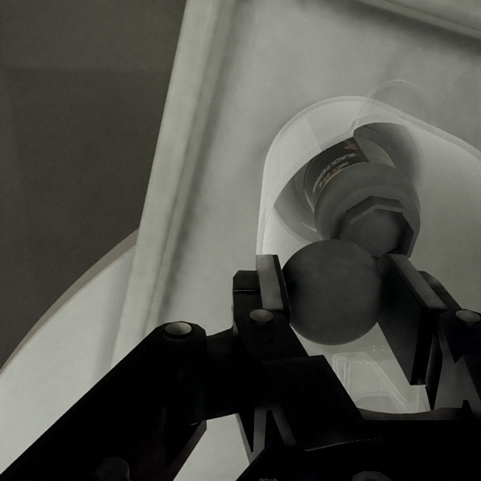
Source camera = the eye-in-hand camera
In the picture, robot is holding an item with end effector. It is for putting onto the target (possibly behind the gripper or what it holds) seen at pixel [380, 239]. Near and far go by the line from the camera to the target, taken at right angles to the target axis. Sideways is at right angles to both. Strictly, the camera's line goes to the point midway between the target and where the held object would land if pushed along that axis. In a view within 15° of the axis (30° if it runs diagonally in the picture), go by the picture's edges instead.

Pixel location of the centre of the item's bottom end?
[329, 287]

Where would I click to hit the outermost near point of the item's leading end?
[309, 244]

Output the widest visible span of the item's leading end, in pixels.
105

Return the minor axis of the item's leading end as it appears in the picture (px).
90

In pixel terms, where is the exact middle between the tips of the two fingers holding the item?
[325, 285]

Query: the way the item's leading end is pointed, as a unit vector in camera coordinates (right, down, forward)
[-0.03, -0.39, 0.92]

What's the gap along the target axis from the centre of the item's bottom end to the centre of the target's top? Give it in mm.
22.5 mm

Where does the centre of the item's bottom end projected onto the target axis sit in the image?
[398, 270]

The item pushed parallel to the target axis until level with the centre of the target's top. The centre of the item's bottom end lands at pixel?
[319, 254]

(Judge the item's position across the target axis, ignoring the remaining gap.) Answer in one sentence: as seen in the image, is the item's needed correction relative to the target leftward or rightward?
Its needed correction is rightward.

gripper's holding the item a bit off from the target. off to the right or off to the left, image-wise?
to the left

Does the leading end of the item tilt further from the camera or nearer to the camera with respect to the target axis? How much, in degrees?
0.8° further

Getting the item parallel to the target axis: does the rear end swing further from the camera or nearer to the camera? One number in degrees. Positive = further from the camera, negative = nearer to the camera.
0.8

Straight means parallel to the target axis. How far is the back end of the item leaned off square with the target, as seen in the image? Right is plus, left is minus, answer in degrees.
2.0°
